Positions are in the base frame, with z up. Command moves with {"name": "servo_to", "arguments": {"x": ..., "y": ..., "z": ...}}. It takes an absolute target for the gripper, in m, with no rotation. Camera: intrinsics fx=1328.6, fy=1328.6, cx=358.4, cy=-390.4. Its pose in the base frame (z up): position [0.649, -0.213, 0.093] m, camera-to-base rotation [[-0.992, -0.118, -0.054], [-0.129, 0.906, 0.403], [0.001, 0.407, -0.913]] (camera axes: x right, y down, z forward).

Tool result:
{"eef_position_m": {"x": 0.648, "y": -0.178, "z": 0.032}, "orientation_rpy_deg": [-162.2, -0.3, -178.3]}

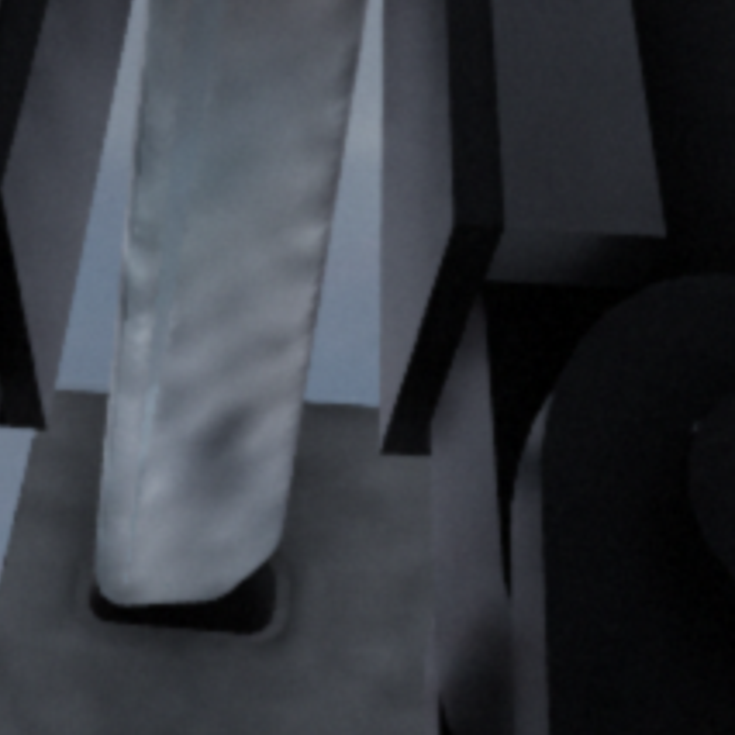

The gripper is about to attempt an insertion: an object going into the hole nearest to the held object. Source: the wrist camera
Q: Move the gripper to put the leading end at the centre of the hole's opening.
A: {"name": "servo_to", "arguments": {"x": 0.648, "y": -0.176, "z": 0.032}}

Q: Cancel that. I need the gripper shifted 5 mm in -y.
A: {"name": "servo_to", "arguments": {"x": 0.648, "y": -0.183, "z": 0.032}}
